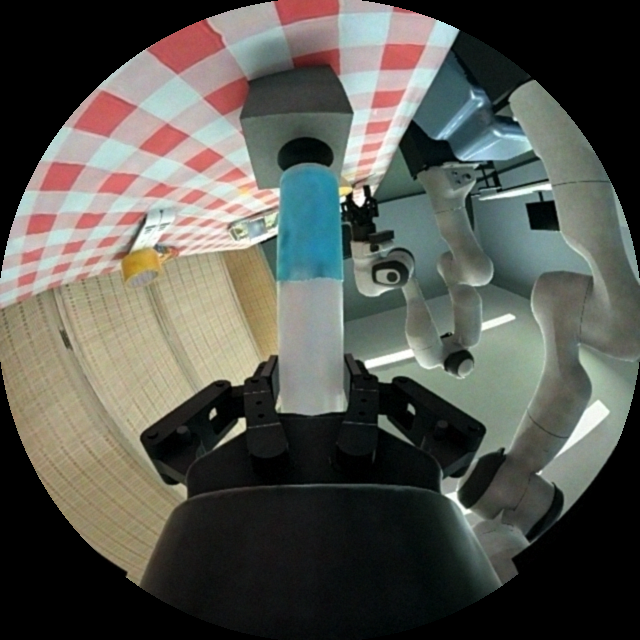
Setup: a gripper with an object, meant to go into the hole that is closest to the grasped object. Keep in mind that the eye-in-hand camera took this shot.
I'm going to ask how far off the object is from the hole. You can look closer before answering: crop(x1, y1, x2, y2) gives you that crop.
crop(100, 0, 480, 380)
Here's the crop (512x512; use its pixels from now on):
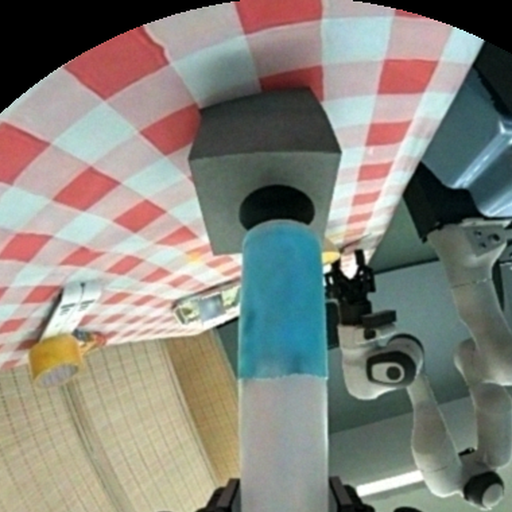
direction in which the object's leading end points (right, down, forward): [-0.02, -1.00, 0.00]

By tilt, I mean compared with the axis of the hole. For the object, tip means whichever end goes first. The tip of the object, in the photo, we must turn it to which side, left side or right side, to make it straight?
left

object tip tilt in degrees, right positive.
3
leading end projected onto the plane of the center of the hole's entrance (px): (280, 219)

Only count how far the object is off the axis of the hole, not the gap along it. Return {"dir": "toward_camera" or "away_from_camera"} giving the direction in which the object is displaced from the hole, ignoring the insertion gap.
{"dir": "away_from_camera"}
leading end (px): (282, 240)
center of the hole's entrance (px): (276, 213)
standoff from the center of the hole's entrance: 19.4 mm

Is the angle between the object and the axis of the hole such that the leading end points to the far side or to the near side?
near side

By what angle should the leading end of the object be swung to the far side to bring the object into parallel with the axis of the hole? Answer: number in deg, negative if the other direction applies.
7
